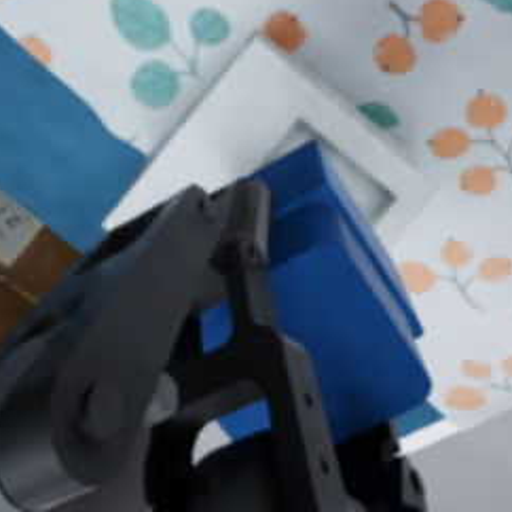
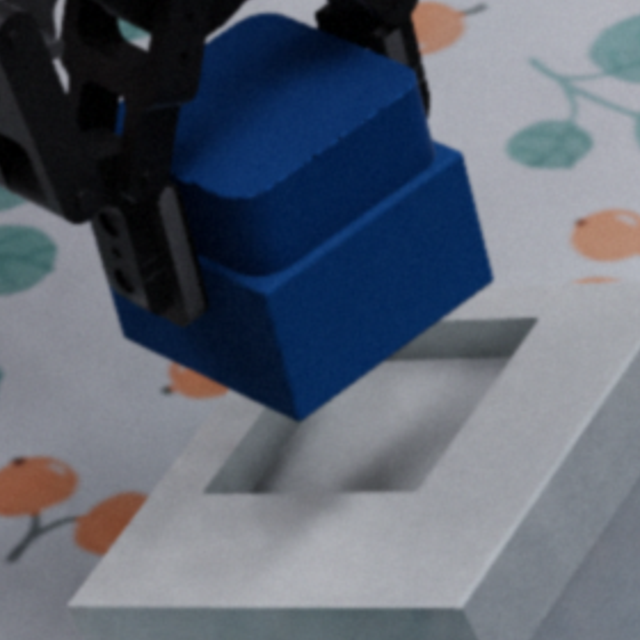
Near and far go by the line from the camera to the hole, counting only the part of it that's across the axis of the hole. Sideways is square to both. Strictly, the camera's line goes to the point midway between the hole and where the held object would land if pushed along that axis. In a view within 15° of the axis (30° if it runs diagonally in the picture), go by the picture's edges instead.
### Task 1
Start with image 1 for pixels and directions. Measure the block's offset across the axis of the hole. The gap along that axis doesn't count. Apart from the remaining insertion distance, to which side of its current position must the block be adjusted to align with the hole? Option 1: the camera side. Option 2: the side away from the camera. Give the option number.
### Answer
2
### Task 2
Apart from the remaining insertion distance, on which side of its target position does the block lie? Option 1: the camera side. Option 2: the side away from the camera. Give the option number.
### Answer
1
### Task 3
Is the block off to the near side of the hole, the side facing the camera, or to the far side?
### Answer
near
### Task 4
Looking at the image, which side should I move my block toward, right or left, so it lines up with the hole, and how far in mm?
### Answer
Right, 14.0 mm
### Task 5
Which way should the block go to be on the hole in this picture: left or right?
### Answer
right
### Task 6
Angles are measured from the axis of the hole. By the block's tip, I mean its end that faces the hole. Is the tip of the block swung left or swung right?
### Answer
It's swung right.
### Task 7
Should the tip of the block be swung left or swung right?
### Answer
It should be swung left.
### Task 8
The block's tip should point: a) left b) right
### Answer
a
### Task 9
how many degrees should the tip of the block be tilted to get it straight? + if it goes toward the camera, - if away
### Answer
-8°
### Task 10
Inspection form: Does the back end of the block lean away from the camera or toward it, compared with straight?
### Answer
The back end leans 8° away from the camera.
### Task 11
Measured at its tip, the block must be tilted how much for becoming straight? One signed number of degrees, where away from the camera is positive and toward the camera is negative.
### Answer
+8°
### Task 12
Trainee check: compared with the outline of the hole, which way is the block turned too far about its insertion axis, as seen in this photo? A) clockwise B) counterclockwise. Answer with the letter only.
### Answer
A
